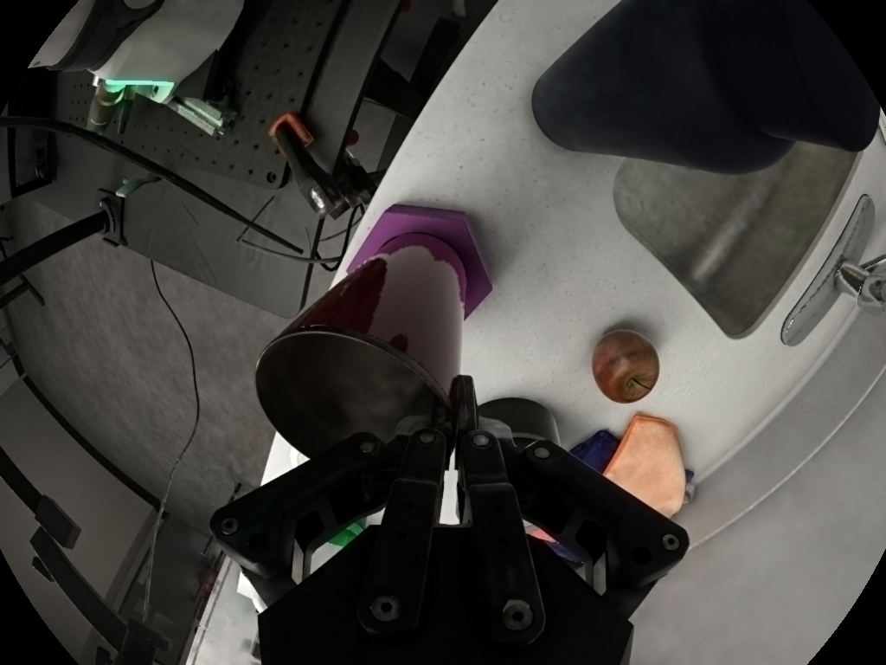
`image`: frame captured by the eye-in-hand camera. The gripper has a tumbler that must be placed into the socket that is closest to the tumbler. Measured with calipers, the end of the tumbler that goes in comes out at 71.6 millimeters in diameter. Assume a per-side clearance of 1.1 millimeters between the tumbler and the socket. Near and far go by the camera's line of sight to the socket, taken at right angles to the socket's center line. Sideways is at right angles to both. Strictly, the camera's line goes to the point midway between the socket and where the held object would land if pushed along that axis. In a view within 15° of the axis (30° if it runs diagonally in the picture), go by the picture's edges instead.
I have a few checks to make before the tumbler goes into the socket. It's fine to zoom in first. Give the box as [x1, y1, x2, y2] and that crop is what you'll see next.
[210, 170, 550, 510]
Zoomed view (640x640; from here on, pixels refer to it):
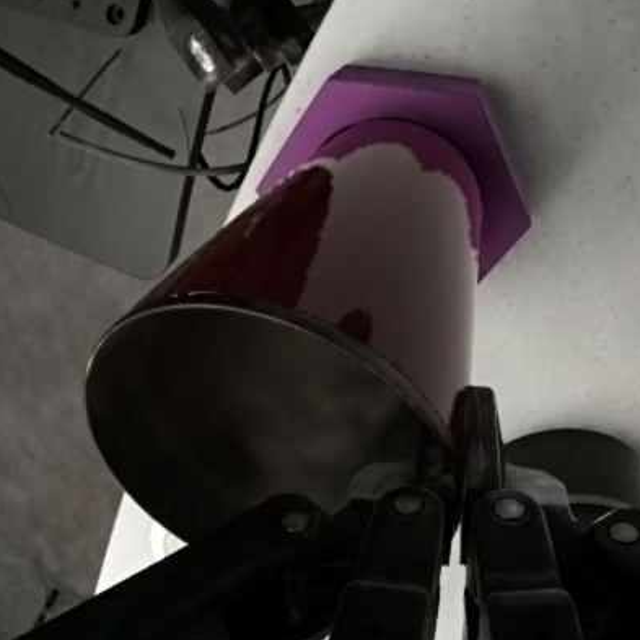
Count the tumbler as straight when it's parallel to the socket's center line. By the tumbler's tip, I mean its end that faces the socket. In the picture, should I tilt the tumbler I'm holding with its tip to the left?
Yes
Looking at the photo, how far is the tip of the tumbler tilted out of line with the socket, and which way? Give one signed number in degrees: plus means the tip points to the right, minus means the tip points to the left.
3°
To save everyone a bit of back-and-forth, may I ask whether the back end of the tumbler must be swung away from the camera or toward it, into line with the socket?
Toward
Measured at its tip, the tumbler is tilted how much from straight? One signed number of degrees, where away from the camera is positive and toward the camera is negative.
-3°
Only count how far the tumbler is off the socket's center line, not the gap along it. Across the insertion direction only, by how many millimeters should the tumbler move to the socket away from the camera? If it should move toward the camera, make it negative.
+3.3 mm
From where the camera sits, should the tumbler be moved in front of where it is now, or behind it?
behind
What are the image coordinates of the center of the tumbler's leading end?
(393, 203)
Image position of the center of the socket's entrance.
(390, 206)
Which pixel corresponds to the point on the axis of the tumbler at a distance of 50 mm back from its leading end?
(360, 265)
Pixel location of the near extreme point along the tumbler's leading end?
(423, 126)
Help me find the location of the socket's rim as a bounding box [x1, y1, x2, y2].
[300, 117, 482, 286]
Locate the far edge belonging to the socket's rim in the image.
(361, 280)
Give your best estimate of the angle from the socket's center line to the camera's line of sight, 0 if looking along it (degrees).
24 degrees
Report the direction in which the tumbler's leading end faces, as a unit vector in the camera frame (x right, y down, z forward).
[0.15, -0.54, 0.83]
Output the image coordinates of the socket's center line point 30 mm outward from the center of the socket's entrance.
(377, 238)
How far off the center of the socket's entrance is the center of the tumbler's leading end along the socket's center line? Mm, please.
4.1 mm
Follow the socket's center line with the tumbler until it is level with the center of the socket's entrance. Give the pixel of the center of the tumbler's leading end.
(394, 199)
